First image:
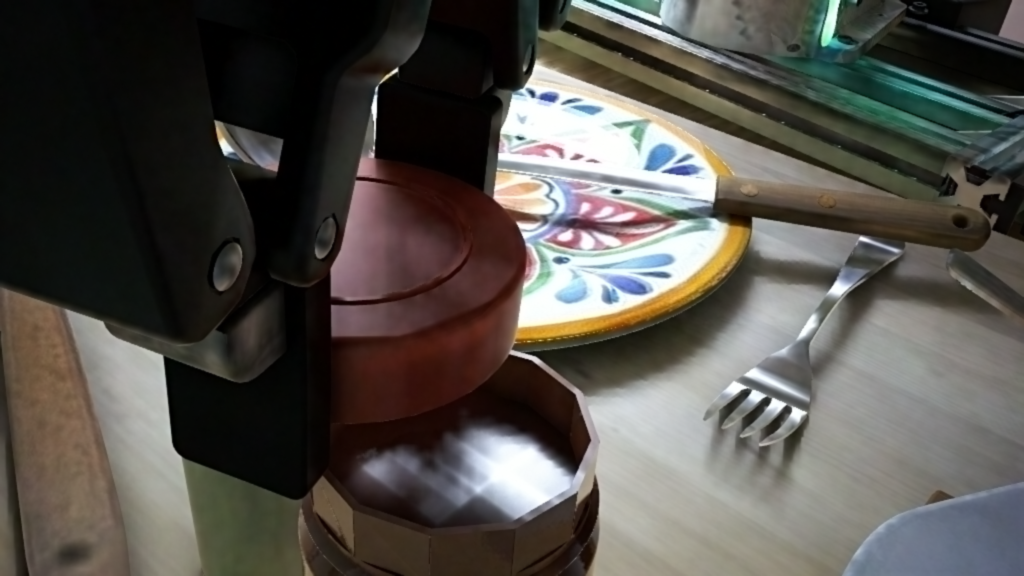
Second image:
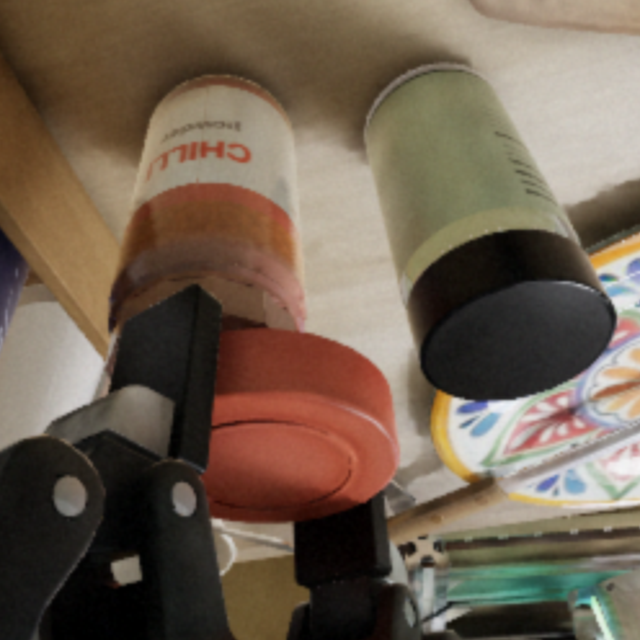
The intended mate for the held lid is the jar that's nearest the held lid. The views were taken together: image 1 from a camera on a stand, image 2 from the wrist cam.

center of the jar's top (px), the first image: (453, 425)
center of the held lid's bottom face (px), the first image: (350, 310)
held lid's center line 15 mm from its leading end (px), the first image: (350, 231)
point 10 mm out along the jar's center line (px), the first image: (455, 379)
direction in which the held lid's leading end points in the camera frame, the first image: [-0.10, 0.82, 0.56]
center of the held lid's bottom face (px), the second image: (265, 408)
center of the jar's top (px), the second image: (204, 375)
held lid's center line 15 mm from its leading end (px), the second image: (264, 471)
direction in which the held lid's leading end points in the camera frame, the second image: [0.00, -0.74, 0.68]
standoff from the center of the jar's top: 18.1 mm
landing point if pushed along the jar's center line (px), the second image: (264, 345)
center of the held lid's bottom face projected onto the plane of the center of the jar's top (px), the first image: (353, 395)
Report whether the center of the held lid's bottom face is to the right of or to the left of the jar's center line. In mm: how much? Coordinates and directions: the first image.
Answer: left, 17.1 mm
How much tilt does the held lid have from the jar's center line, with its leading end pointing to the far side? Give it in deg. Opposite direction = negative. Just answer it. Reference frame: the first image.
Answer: 1
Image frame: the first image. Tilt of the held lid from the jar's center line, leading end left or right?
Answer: left
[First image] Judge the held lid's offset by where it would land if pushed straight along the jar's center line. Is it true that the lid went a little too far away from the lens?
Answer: Yes
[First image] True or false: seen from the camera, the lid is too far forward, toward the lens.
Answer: False
